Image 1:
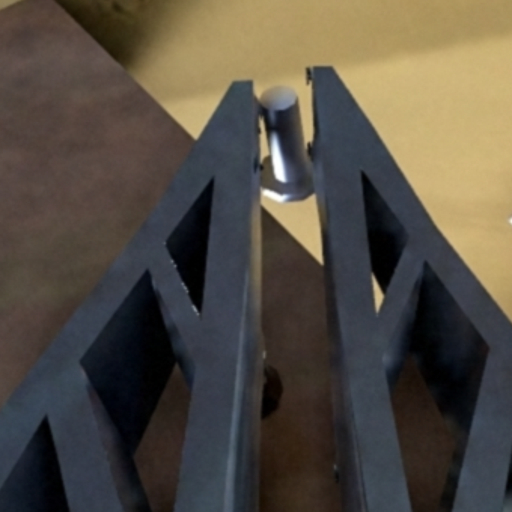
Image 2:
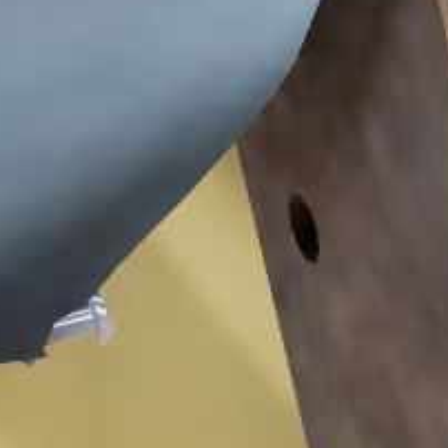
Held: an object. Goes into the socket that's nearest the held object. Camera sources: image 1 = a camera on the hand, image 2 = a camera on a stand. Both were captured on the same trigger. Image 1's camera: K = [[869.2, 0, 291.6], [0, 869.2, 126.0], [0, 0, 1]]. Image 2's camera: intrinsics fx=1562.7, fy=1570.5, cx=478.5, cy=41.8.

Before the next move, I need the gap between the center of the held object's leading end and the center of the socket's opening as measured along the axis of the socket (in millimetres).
15.6 mm
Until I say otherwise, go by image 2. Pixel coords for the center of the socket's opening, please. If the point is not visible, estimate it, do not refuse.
(303, 228)
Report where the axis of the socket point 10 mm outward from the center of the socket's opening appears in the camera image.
(194, 262)
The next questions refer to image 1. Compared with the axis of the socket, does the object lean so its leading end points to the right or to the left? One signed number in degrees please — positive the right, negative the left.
0
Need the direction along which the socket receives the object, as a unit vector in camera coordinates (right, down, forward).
[0.12, 0.73, 0.67]
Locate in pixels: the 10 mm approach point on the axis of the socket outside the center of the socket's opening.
(226, 323)
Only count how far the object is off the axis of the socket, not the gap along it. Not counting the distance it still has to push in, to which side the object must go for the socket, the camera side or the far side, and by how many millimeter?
To the camera side, 7.2 mm.
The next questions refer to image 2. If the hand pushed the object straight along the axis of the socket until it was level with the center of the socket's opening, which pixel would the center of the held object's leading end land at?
(273, 258)
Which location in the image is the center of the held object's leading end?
(110, 309)
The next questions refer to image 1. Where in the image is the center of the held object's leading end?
(293, 185)
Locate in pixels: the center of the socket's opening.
(246, 391)
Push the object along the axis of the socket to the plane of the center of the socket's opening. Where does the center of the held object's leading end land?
(314, 301)
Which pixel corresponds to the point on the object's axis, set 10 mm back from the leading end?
(277, 91)
